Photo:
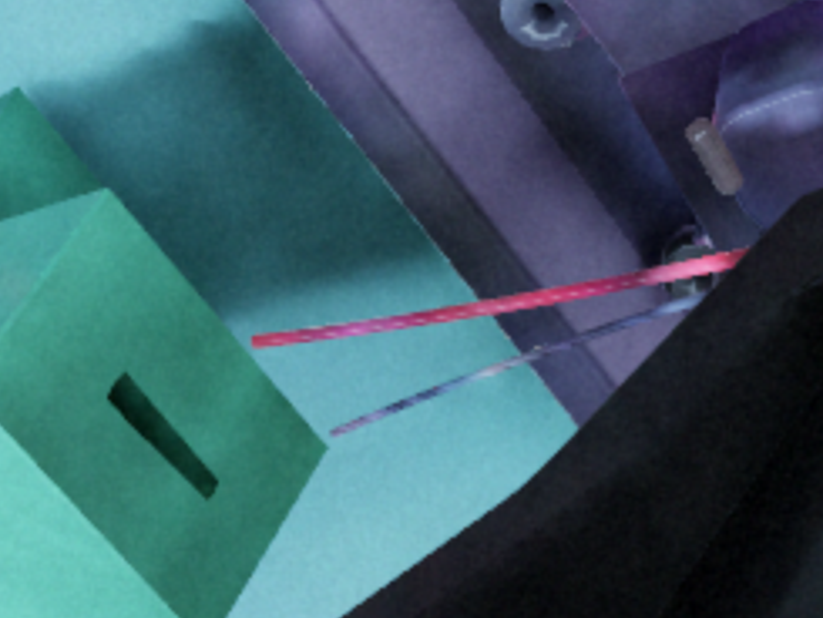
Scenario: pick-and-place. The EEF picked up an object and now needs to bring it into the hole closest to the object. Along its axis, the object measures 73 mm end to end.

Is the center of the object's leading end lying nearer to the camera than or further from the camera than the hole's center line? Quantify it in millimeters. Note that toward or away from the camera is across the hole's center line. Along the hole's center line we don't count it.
further, 2 mm
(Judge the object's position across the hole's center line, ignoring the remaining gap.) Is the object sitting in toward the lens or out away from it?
out
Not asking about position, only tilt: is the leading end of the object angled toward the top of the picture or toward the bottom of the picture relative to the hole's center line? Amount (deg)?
down, 2 degrees
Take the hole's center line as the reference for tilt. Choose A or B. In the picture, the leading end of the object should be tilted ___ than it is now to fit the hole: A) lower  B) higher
B
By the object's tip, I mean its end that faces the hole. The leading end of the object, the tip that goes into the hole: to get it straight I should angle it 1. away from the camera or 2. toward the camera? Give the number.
1
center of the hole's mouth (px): [164, 439]
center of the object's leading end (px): [293, 387]
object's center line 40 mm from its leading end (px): [669, 292]
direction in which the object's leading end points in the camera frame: [-0.73, 0.22, 0.65]
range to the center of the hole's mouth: 20.5 cm
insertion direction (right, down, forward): [-0.71, 0.18, 0.69]
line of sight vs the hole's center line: 40 degrees
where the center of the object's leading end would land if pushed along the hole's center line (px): [176, 411]
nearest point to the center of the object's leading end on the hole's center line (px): [281, 417]
